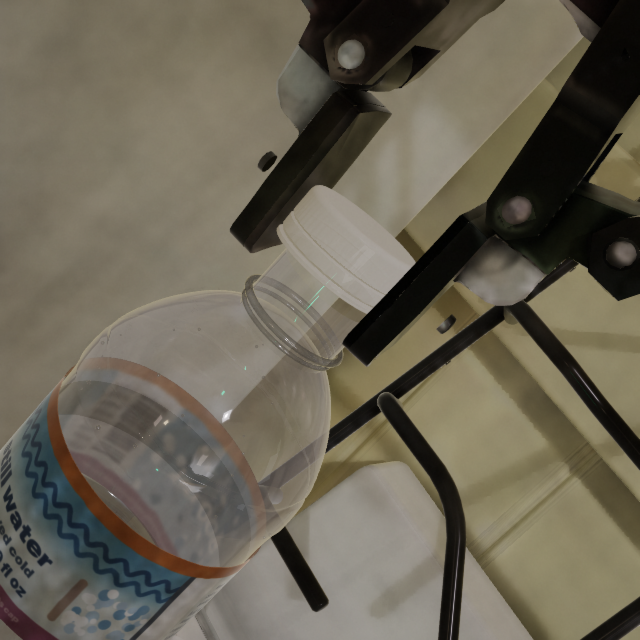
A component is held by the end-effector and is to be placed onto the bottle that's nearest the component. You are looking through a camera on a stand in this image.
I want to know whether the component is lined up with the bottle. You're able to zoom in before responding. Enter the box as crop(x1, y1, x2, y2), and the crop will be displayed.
crop(110, 170, 420, 480)
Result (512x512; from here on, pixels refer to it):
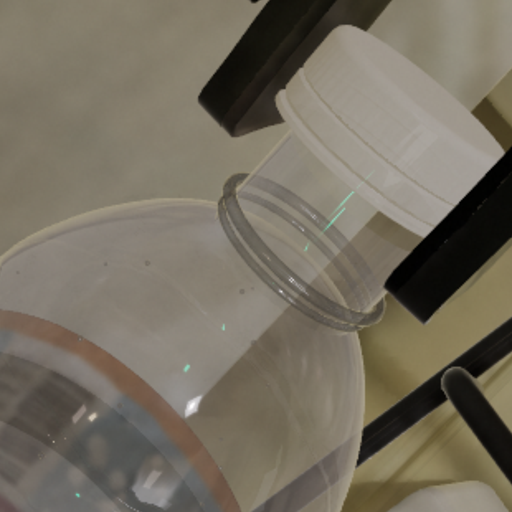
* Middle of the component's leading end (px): (364, 168)
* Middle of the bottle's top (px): (308, 242)
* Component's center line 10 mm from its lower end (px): (415, 107)
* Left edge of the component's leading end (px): (277, 94)
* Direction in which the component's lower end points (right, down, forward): [-0.63, 0.74, 0.25]
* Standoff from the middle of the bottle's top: 0.0163 m
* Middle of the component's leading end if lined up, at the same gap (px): (387, 157)
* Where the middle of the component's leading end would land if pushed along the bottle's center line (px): (281, 257)
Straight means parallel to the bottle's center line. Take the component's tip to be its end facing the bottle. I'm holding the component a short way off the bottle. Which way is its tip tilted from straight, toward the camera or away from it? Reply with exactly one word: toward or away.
toward
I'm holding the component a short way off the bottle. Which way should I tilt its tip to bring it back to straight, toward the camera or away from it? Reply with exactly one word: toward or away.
away
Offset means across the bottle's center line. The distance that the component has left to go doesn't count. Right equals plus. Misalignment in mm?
-1.3 mm
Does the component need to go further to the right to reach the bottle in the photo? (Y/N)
Y
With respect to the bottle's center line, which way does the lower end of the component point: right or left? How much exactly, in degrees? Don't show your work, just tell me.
Right, 3 deg
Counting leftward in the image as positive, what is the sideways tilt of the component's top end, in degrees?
3°
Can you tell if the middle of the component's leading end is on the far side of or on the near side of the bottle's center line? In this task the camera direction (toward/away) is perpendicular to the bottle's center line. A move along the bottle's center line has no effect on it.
Near side
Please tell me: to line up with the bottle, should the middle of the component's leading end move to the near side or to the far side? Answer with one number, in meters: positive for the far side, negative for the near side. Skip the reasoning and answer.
+0.0121
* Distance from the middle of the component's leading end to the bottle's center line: 0.0122 m
